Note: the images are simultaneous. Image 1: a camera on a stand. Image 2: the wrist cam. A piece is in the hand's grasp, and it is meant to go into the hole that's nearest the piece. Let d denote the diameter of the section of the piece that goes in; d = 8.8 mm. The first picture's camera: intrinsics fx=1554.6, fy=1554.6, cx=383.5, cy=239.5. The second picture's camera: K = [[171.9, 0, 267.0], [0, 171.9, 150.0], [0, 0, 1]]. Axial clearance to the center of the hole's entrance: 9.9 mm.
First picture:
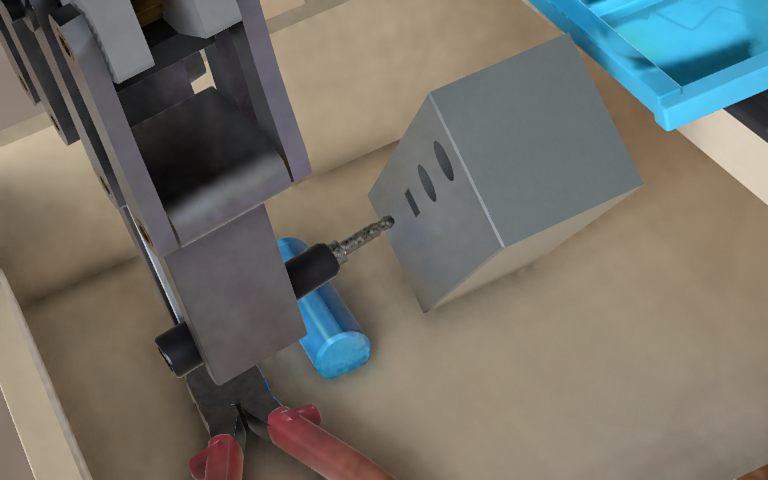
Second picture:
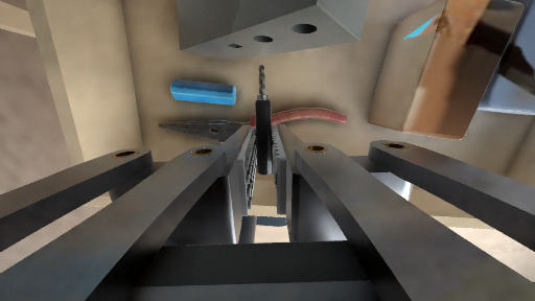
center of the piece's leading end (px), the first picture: (393, 218)
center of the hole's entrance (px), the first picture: (426, 183)
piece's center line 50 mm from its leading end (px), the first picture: (209, 331)
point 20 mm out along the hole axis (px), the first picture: (349, 217)
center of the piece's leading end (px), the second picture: (261, 64)
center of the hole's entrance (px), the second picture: (263, 39)
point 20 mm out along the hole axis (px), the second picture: (260, 85)
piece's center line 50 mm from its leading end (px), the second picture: (264, 154)
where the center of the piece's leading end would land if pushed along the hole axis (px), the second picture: (262, 42)
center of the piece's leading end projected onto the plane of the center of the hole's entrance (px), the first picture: (431, 201)
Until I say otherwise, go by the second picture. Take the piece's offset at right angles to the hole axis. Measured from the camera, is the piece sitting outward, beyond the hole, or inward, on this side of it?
Outward
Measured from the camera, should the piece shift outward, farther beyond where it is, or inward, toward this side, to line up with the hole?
Inward
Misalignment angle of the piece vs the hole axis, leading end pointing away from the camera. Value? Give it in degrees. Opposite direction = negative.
-4
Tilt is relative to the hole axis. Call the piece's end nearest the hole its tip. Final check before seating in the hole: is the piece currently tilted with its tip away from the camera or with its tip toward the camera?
It is tilted with its tip 4° toward the camera.
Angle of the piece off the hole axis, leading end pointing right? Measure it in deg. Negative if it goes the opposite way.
-6
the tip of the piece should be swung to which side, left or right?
right
